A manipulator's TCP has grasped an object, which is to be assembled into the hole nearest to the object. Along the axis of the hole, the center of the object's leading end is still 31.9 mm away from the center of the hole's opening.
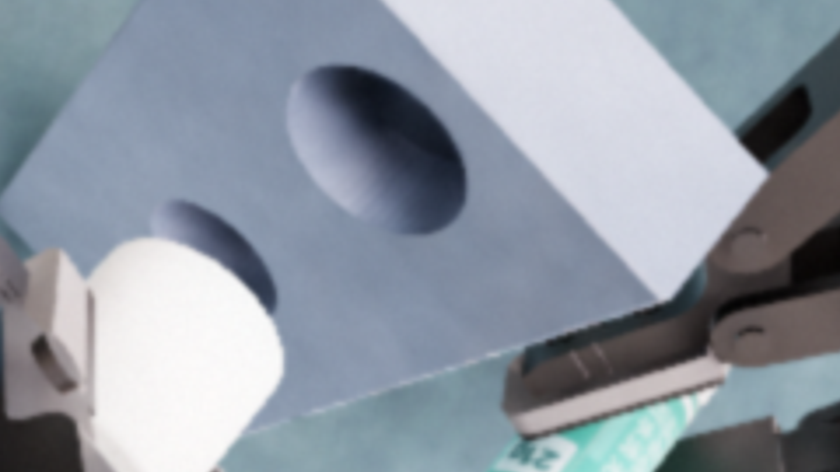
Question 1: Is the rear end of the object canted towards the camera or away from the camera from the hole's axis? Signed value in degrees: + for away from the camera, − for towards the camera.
-9

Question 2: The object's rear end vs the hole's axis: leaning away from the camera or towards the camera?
towards

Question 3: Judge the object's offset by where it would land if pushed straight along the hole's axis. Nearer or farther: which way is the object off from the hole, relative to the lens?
Farther

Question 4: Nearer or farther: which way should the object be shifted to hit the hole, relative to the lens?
Nearer

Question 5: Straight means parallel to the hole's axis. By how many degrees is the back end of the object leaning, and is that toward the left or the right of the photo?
3°, toward the right.

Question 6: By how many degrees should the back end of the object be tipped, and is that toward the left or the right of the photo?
3°, toward the left.

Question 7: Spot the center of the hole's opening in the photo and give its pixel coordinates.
(372, 153)

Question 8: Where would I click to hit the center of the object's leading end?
(190, 323)

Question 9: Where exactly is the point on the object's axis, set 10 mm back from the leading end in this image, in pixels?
(143, 377)

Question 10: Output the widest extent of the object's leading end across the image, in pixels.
212

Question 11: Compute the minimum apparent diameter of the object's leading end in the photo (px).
121

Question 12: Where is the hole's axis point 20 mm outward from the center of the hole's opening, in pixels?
(273, 256)

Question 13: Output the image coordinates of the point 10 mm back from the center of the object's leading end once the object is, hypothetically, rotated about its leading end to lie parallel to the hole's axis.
(135, 379)

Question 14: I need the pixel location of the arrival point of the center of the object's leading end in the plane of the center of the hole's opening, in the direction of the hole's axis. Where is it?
(349, 159)
